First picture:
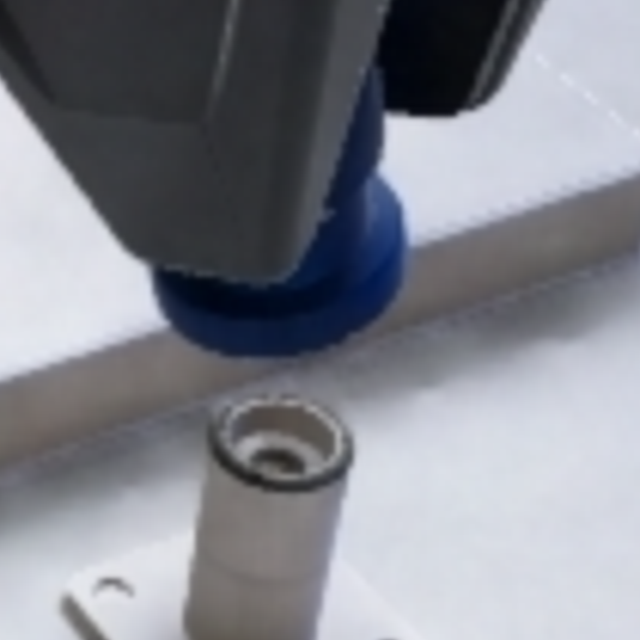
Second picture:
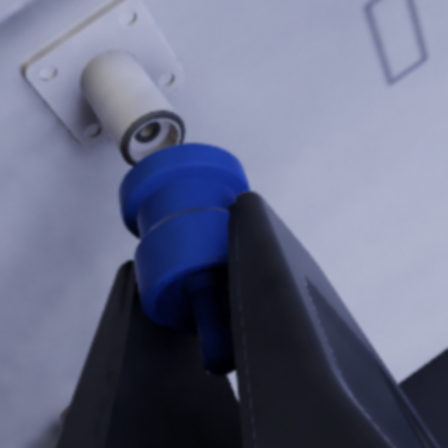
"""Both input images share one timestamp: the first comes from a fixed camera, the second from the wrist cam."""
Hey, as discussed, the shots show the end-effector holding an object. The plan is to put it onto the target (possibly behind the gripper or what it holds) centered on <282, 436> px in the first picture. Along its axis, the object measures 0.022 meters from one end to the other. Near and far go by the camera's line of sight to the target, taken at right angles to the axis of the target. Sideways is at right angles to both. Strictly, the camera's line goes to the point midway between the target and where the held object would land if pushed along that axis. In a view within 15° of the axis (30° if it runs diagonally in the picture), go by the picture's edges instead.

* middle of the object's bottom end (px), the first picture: [279, 272]
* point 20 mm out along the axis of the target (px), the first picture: [334, 136]
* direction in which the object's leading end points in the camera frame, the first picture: [0.22, 0.61, 0.76]
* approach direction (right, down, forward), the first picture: [-0.03, 0.71, 0.70]
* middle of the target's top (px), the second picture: [154, 142]
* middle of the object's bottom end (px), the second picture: [181, 185]
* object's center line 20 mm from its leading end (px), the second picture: [219, 349]
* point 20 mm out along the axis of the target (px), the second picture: [233, 255]
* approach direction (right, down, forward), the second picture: [-0.42, -0.56, 0.71]
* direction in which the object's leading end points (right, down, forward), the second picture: [-0.17, -0.68, 0.71]
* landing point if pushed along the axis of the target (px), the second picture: [145, 132]
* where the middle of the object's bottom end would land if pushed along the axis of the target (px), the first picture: [256, 416]
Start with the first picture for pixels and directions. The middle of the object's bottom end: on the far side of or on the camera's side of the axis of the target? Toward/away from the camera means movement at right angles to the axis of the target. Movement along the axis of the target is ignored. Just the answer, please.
far side
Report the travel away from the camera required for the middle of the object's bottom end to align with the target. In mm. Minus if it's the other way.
-1.5
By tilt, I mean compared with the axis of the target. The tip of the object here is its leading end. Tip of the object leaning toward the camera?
No
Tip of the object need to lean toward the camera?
Yes
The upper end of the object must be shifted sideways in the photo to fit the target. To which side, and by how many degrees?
Right, 13.0°
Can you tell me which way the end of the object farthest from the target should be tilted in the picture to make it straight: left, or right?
Right
